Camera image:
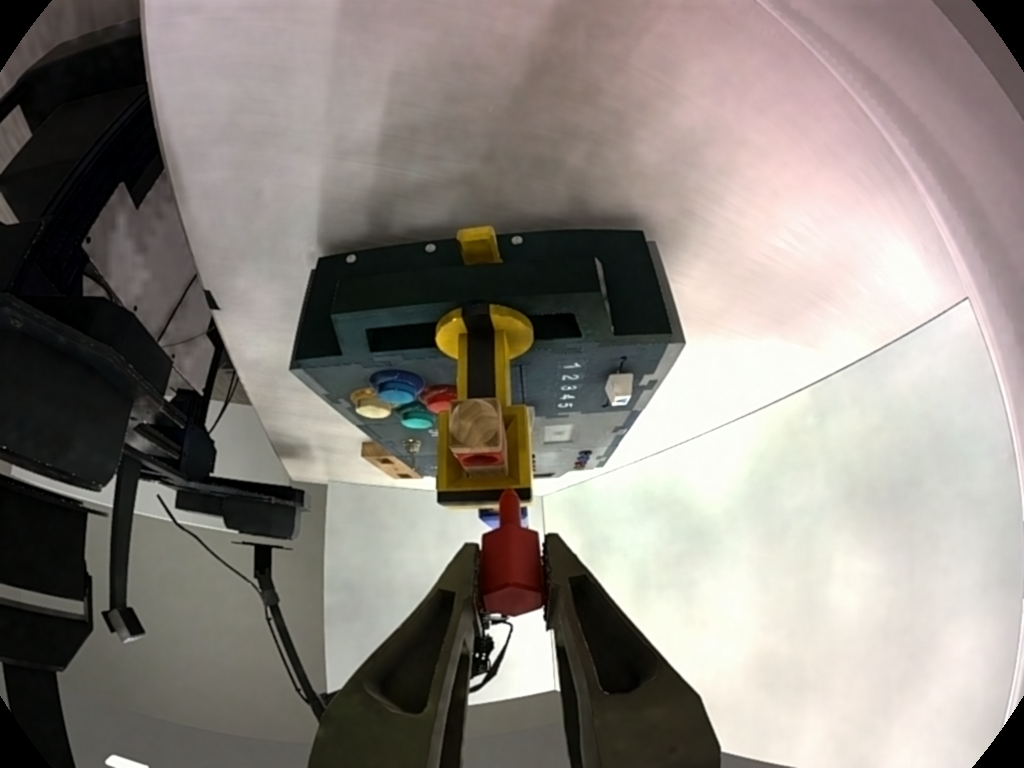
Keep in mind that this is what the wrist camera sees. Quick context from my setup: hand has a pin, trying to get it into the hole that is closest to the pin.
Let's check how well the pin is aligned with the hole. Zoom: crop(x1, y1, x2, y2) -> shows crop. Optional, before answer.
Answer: crop(430, 410, 590, 570)
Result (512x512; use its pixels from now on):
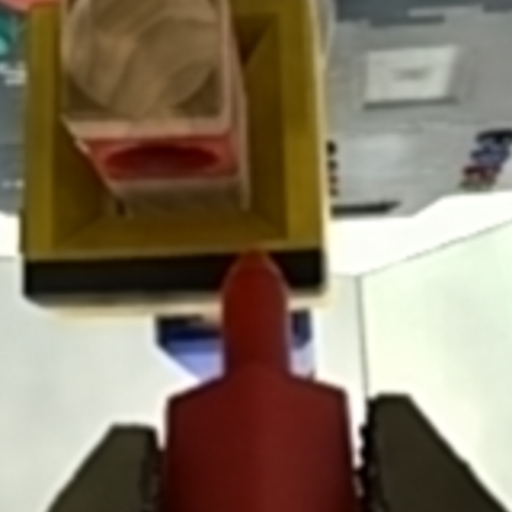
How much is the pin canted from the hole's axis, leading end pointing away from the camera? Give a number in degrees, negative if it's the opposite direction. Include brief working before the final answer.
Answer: If it were straight, the pin would be seen about 81° from end-on
It's seen about 45° from end-on
Its rear end leans 81 - 45 = 36° nearer to the camera, so its leading end points further from the camera
Answer: +36
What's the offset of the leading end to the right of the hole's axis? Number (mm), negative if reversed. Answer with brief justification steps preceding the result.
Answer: Leading end at (253, 258), hole at (161, 159)
Gap along the axis ≈ 10.7 mm
Pushed straight in, it lands at (250, 162)
Its miss has a component of 89.1 px to the right
Scale that way ≈ 9.28 px/mm
Offset = 89.1 / 9.28 = 9.6 mm
Answer: +9.6
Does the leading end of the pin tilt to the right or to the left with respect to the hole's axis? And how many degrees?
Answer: right, 1°
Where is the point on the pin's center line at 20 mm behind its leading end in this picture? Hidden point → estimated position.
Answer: (258, 402)
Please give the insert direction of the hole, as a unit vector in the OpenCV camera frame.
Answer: [-0.04, -0.91, 0.41]
